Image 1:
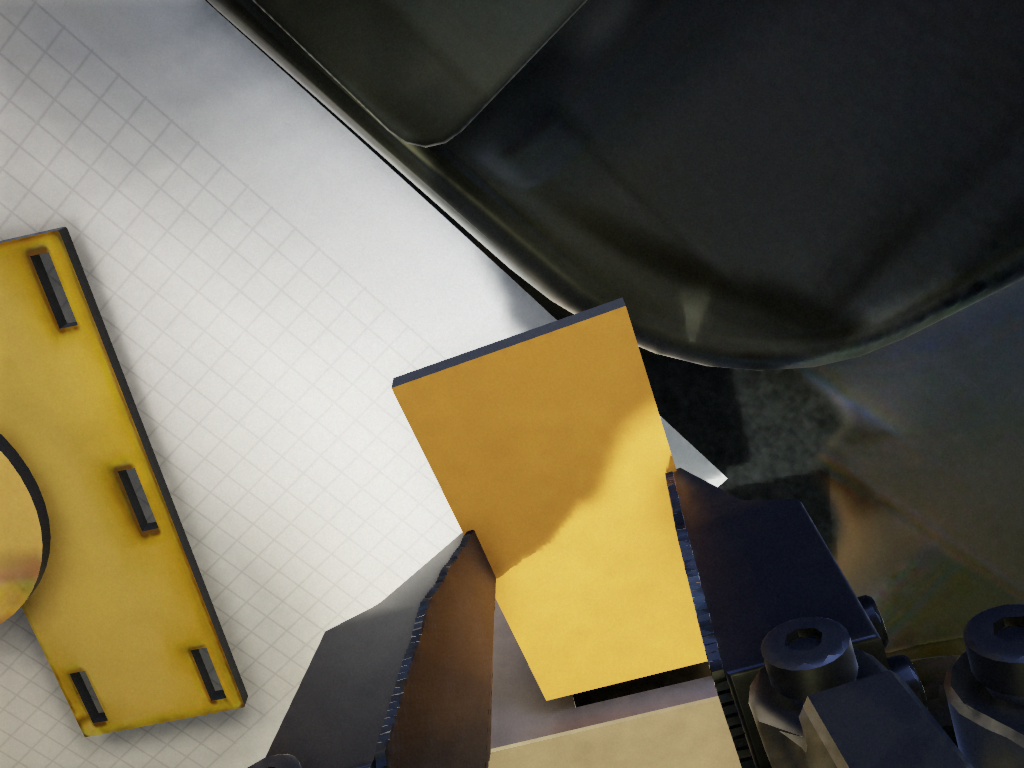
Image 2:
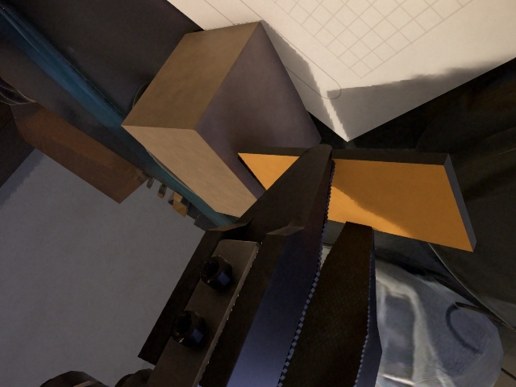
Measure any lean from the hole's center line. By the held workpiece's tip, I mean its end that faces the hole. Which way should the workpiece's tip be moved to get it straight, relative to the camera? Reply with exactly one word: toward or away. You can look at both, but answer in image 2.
toward

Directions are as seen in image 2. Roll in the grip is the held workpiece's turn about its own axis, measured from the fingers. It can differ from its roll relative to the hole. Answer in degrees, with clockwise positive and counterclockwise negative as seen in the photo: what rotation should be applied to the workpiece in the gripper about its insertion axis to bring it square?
+2.1°

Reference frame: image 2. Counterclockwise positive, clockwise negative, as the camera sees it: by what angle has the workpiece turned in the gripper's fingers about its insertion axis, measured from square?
2.1°

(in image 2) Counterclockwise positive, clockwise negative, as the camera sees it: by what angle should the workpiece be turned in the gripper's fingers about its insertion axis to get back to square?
-2.1°

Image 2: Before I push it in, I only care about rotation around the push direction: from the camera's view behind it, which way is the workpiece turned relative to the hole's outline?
Clockwise

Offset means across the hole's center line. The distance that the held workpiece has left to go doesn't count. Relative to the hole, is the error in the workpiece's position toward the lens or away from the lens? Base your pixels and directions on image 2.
Toward the lens
